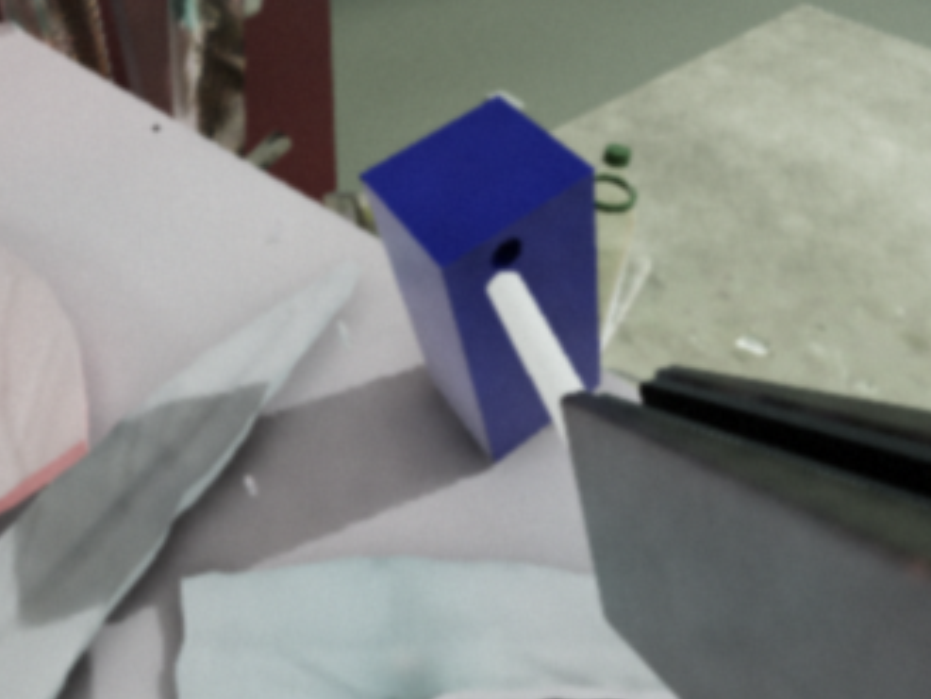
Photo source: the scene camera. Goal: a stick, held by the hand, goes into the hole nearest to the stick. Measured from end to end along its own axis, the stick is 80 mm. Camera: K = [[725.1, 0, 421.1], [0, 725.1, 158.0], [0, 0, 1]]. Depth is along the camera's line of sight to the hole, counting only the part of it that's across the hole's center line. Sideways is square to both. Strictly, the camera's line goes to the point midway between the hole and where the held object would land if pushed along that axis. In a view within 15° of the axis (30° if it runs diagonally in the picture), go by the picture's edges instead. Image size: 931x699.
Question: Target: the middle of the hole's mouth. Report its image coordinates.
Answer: (506, 253)

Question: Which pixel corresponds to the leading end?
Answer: (500, 279)

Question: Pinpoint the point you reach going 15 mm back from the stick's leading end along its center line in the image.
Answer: (533, 339)

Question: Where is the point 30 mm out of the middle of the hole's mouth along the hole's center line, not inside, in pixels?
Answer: (612, 359)

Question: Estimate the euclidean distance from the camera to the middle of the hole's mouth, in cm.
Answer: 14.7 cm

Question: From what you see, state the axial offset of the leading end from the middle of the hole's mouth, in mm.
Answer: 3.7

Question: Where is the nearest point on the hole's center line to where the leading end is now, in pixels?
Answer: (517, 265)

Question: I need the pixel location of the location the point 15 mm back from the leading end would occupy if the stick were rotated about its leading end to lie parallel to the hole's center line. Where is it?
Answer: (550, 331)

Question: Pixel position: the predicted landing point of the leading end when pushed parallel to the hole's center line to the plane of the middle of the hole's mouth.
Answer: (489, 267)

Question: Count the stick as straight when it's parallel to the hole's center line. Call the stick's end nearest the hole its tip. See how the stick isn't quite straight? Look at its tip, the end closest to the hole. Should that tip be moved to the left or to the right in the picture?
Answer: Left

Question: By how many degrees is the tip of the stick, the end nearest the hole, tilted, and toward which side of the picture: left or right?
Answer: 12° to the right

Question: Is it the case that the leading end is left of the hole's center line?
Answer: Yes
